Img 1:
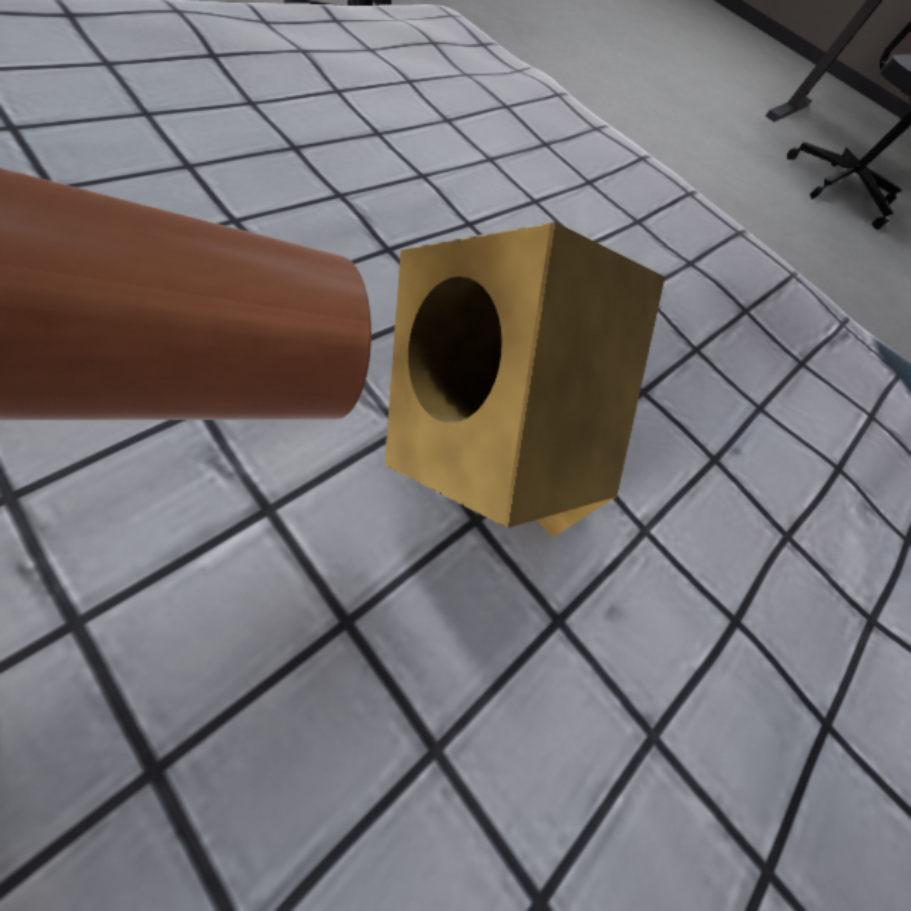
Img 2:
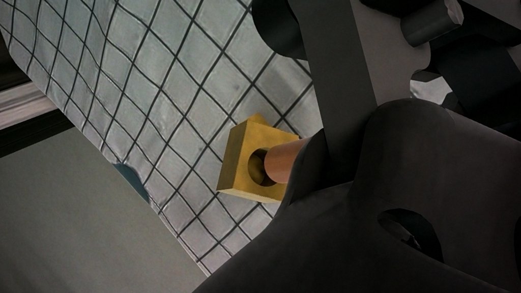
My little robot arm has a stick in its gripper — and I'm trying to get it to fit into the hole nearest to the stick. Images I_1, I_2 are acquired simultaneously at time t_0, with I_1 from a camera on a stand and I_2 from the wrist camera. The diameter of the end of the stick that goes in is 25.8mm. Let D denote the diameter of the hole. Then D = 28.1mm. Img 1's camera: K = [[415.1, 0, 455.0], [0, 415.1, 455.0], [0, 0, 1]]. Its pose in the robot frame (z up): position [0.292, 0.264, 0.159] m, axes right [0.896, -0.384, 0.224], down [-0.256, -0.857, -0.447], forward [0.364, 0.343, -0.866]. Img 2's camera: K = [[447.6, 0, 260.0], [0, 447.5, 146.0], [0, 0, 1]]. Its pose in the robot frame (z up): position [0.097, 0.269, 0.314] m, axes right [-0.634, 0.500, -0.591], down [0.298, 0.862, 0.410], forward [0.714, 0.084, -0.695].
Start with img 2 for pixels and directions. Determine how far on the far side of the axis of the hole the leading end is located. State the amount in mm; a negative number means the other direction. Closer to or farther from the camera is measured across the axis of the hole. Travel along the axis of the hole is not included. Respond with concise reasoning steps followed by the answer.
Img 2: leading end at (281, 163), hole at (266, 166)
Img 1: leading end at (336, 341), hole at (449, 352)
Let g be the gap along the axis, d the offset away from img 2's camera, and s the offset downward in img 2
s ≈ 0.4 mm
In img 2 it looks 10.4 mm out along the axis: 0.39 g + 0.92 d = 10.4
In img 1 it looks 18.6 mm out along the axis: 0.76 g + 0.58 d + 0.29 s = 18.6
Solving: g = 23.2 mm, d = 1.5 mm
Final answer: +1.5
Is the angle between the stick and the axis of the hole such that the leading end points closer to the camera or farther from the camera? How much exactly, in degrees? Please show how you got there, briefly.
If it were straight, the stick would be seen about 25° from end-on
It's seen about 27° from end-on
Its back end leans 27 - 25 = 2° farther from the camera, so its leading end points closer to the camera
Final answer: Closer, 2°
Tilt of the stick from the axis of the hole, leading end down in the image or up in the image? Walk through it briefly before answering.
Leading end at (281, 163)
10 mm back along its center line: (288, 162)
If it were straight, that would be at (287, 162)
The difference has a component of 0.4 px down in the image
At about 1.55 px/mm, that's 0.4 / 1.55 = 0.3 mm
Its back end leans asin(0.3 / 10) = 2° that way, so its leading end points up in the image
Final answer: Up
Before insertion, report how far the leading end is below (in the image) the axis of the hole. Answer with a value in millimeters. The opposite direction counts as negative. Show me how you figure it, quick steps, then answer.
Leading end at (281, 163), hole at (266, 166)
Gap along the axis ≈ 23.1 mm
Pushed straight in, it lands at (268, 167)
Its miss has a component of 0.5 px down in the image
Scale that way ≈ 1.41 px/mm
Offset = 0.5 / 1.41 = 0.4 mm
Final answer: +0.4
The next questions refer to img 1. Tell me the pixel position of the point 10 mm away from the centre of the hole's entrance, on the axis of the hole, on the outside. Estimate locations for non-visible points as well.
(407, 347)
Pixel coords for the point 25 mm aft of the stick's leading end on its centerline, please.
(148, 318)
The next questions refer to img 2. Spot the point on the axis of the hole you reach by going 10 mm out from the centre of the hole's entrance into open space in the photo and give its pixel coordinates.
(271, 165)
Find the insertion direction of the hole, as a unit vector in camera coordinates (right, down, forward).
[-0.37, 0.13, 0.92]
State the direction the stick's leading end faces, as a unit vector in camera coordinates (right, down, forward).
[-0.41, 0.11, 0.90]
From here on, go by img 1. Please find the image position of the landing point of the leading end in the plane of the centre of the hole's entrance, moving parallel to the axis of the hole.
(444, 353)
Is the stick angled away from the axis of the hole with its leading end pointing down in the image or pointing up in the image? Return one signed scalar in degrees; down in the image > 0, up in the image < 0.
0
